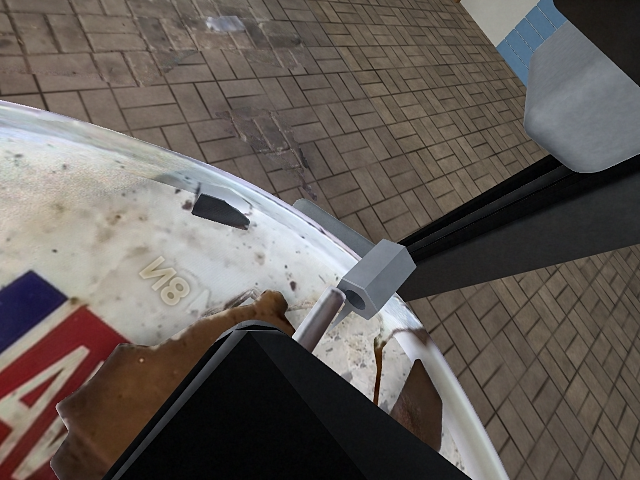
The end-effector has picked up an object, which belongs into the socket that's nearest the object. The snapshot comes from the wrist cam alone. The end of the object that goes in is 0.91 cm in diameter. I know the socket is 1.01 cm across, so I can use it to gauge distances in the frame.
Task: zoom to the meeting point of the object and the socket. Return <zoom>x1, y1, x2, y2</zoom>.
<zoom>280, 250, 380, 350</zoom>
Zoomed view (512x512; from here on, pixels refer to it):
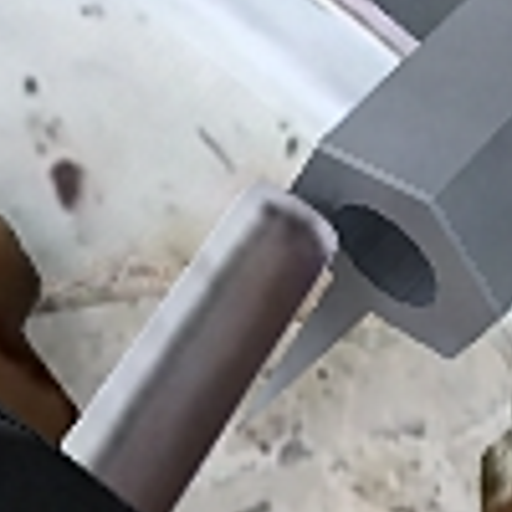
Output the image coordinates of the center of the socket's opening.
[384, 255]
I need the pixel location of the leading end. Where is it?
[295, 210]
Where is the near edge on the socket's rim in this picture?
[407, 234]
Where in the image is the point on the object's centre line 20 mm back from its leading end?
[148, 431]
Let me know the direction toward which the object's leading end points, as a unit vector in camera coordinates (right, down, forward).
[0.57, -0.75, 0.35]
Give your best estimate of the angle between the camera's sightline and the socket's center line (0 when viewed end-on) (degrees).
63 degrees
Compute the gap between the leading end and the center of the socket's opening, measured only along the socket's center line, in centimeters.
0.2 cm
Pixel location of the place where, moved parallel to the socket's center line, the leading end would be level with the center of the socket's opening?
[307, 199]
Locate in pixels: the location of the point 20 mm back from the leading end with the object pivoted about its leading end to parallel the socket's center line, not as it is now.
[114, 387]
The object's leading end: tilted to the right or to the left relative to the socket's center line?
left
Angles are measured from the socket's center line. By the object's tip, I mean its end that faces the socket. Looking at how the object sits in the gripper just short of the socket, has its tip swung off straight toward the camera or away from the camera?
Its tip has swung 12° toward the camera.
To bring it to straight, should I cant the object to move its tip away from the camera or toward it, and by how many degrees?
Tip away from the camera, 12°
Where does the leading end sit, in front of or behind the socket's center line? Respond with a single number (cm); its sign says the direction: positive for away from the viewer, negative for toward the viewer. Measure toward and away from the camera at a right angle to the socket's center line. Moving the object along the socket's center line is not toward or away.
0.3
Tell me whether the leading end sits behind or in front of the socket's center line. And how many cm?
behind, 0.3 cm
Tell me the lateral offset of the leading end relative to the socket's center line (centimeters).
0.8 cm
